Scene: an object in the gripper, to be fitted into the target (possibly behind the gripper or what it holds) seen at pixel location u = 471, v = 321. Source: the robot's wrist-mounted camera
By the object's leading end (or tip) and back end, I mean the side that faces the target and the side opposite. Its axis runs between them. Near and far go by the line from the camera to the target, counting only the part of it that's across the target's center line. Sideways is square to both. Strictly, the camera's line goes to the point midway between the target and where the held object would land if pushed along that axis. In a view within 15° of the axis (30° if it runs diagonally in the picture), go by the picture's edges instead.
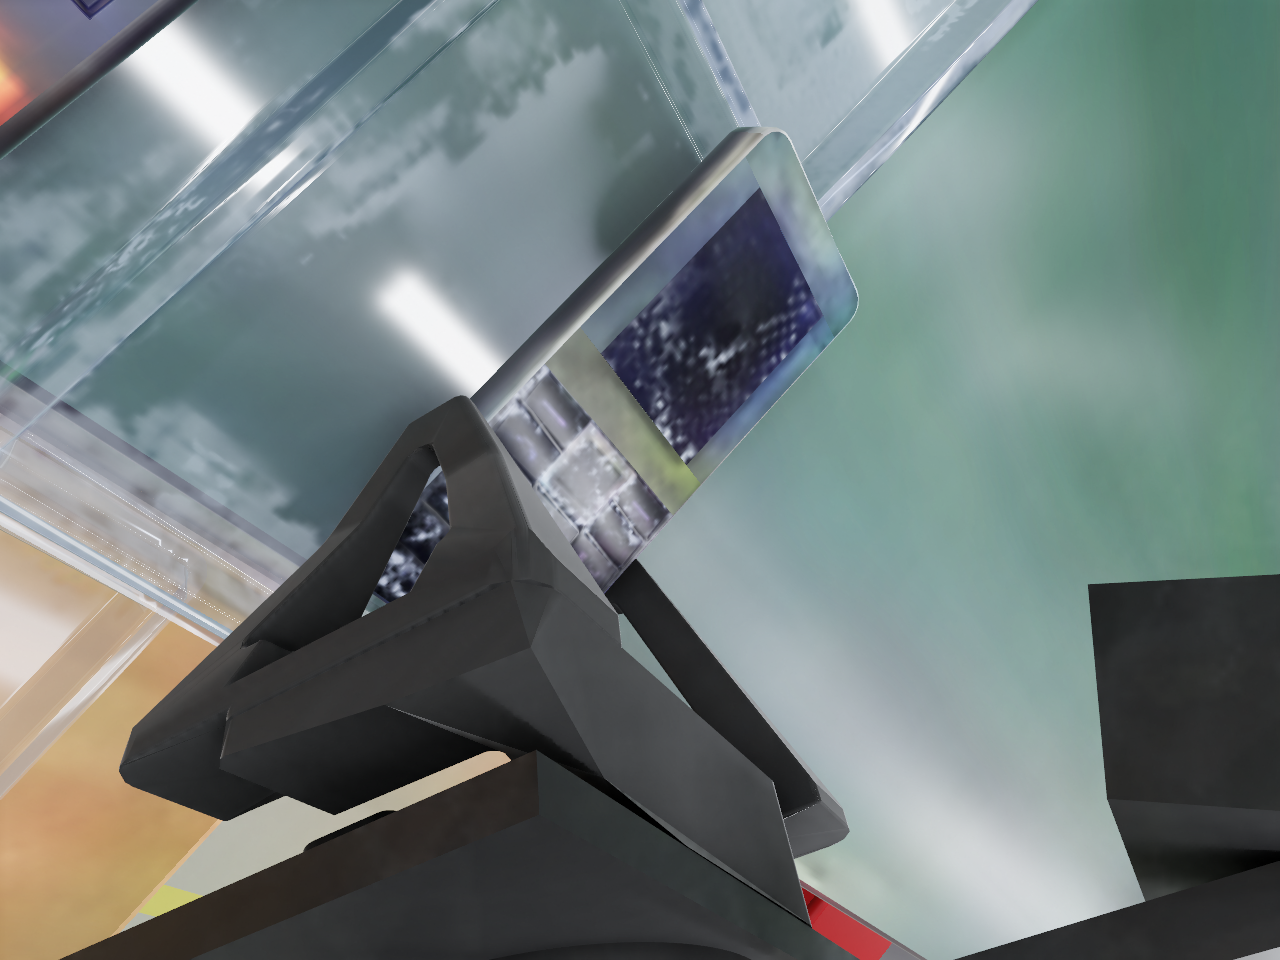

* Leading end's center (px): (609, 401)
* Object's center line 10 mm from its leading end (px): (633, 414)
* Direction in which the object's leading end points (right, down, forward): [-0.56, -0.36, 0.75]
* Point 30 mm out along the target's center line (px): (532, 355)
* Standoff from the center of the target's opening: 9 mm
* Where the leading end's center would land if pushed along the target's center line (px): (589, 390)
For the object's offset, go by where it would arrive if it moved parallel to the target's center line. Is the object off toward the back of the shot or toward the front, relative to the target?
Toward the back
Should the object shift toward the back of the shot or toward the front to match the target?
Toward the front
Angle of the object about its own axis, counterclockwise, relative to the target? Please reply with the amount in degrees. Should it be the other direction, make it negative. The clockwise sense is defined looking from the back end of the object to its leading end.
+0.6
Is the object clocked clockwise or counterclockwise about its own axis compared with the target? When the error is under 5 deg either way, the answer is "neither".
neither
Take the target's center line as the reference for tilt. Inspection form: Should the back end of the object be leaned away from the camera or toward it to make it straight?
The back end should be leaned 1.6° toward the camera.
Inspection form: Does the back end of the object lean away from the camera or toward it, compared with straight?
The back end leans 1.6° away from the camera.
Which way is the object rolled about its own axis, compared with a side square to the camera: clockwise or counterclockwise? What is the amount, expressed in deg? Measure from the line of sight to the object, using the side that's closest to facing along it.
Clockwise, 18.5 deg
